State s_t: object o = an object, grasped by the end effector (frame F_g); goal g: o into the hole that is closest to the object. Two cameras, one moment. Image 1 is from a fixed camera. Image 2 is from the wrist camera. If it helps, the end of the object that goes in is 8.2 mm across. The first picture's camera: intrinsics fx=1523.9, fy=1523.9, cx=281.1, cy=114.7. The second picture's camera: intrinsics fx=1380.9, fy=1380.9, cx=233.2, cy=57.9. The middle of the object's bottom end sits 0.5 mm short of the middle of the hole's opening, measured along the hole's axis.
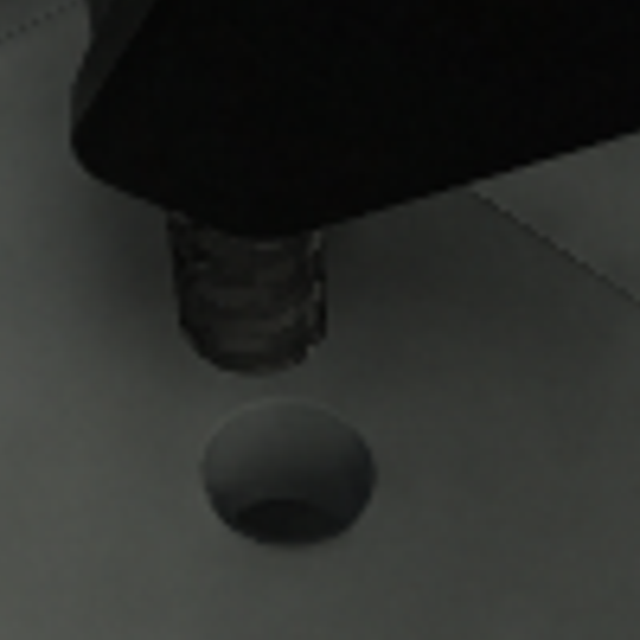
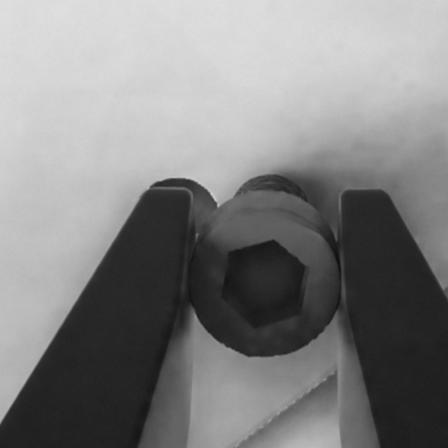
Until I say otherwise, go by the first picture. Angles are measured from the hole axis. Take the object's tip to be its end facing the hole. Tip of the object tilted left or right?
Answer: Right
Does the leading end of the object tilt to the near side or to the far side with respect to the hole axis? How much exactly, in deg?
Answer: 0 degrees
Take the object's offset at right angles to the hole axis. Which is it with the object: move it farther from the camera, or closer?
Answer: Move it closer to the camera, 9.5 mm.
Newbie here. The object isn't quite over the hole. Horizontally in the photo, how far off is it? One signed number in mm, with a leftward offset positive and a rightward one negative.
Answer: +2.1 mm
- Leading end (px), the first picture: (253, 321)
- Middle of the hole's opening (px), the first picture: (287, 468)
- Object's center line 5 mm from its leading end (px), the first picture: (248, 261)
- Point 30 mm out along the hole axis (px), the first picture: (306, 14)
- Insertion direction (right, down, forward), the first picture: [-0.02, 0.74, 0.67]
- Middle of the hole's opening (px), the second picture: (177, 220)
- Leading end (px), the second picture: (269, 212)
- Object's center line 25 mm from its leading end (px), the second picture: (265, 274)
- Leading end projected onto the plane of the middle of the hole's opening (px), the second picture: (269, 211)
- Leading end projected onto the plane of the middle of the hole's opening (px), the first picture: (253, 327)
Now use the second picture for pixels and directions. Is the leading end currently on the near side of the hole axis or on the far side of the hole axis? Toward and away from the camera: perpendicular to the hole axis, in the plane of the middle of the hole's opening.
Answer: Near side
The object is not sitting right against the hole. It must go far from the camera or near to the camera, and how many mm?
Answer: Far from the camera, by 3.1 mm.
